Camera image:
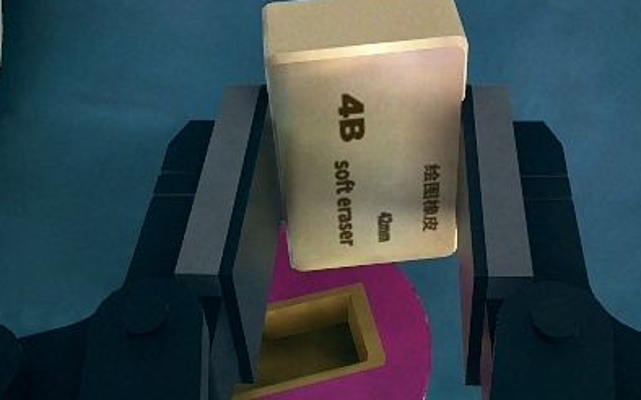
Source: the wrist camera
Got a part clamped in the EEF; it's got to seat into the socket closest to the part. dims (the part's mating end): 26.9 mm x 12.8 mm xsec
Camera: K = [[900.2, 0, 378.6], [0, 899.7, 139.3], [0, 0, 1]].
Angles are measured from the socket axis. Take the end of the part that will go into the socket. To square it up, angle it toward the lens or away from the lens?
Away from the lens
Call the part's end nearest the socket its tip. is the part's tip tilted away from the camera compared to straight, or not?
no
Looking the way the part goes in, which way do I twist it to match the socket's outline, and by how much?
Counterclockwise, 9°
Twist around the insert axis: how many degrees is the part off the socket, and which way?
9°, clockwise
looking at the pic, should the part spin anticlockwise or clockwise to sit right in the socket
anticlockwise
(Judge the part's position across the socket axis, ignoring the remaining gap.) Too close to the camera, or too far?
Too far.
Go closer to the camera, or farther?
Closer.
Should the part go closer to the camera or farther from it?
Closer
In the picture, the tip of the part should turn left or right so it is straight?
left
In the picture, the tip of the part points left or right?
right
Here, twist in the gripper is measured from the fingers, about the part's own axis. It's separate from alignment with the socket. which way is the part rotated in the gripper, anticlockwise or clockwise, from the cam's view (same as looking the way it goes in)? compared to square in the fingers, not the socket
anticlockwise
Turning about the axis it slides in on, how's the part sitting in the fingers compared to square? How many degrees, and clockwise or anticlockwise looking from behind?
9 degrees anticlockwise
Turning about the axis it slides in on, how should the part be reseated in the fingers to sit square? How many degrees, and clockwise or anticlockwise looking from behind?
9 degrees clockwise
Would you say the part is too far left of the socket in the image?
No
